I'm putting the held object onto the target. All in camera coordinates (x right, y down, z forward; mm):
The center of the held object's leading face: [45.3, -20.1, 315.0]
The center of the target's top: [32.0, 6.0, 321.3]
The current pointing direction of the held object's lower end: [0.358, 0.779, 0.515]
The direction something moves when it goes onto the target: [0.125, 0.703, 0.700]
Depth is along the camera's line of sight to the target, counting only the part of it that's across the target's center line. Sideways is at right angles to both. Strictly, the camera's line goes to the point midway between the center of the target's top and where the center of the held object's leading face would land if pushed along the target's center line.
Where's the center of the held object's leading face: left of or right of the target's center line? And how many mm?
right, 15.4 mm

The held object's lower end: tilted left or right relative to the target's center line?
right

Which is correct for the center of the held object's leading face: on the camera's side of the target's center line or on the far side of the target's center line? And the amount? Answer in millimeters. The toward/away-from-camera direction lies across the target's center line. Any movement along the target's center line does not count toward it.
far side, 14.6 mm

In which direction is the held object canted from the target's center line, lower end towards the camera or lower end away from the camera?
towards
